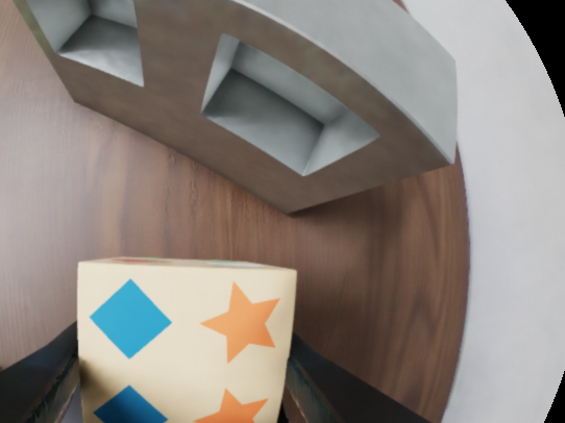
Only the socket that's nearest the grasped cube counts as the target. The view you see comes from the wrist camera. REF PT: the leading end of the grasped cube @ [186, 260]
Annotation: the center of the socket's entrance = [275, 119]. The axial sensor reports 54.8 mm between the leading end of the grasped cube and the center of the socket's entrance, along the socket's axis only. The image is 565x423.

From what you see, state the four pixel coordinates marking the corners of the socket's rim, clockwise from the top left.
[220, 31], [383, 136], [304, 177], [199, 114]

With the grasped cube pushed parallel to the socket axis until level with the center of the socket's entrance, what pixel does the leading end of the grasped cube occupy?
[264, 117]

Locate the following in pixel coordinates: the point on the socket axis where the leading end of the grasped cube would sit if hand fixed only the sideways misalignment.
[196, 266]

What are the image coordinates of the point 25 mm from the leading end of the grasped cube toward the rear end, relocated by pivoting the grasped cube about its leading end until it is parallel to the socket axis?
[145, 331]

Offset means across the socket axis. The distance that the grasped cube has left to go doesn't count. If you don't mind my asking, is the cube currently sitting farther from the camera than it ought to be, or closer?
farther

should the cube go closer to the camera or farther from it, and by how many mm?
closer to the camera, 2.1 mm

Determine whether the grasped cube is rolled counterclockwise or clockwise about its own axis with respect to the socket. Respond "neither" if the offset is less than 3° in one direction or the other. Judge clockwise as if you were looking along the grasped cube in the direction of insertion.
neither

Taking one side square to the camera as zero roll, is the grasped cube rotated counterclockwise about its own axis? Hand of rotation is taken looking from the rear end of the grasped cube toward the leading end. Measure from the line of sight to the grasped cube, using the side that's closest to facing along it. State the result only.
No

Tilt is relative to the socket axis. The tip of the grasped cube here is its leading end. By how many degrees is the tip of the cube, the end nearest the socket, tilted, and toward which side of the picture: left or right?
27° to the left

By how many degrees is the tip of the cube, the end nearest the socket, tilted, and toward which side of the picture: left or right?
27° to the left

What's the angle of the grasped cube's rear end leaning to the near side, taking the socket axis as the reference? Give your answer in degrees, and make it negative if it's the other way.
-3

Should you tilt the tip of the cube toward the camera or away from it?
away
